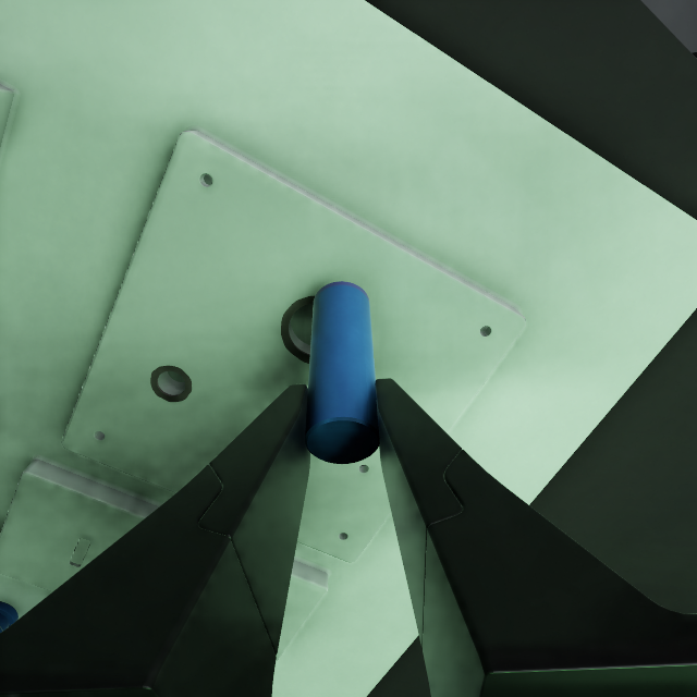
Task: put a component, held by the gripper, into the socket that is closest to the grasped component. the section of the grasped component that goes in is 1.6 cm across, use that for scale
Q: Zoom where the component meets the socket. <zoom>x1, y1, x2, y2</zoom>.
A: <zoom>170, 190, 510, 530</zoom>
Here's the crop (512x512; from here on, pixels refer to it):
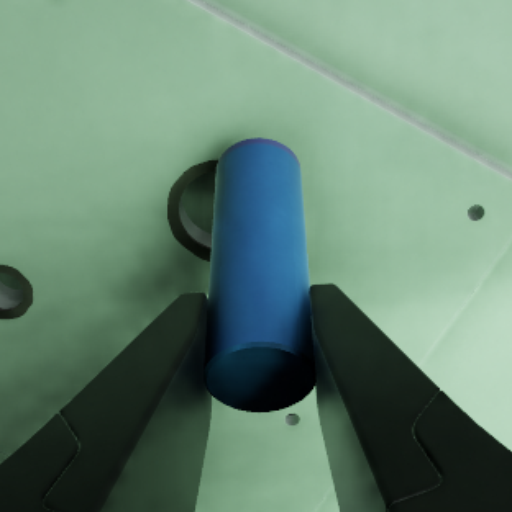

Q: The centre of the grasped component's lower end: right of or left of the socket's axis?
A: right

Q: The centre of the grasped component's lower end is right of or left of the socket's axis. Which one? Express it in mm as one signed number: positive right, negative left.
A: 6.6

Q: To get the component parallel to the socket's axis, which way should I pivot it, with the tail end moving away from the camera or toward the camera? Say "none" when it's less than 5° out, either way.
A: toward

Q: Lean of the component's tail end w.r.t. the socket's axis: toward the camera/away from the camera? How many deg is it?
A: away, 19°

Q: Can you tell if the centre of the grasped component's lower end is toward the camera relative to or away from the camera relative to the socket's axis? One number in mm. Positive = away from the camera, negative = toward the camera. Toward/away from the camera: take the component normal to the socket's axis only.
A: -10.0

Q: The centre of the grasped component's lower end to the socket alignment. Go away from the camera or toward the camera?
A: away

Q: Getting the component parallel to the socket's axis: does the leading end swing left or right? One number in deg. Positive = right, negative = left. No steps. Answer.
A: 1

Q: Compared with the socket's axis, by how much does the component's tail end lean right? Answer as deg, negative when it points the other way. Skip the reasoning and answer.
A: 1
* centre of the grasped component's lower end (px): [258, 171]
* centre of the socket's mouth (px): [221, 211]
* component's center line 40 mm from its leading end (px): [260, 331]
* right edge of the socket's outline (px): [265, 214]
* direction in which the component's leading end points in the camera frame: [-0.02, -0.67, 0.74]
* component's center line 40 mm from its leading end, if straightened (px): [259, 258]
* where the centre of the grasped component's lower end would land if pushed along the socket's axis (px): [258, 165]
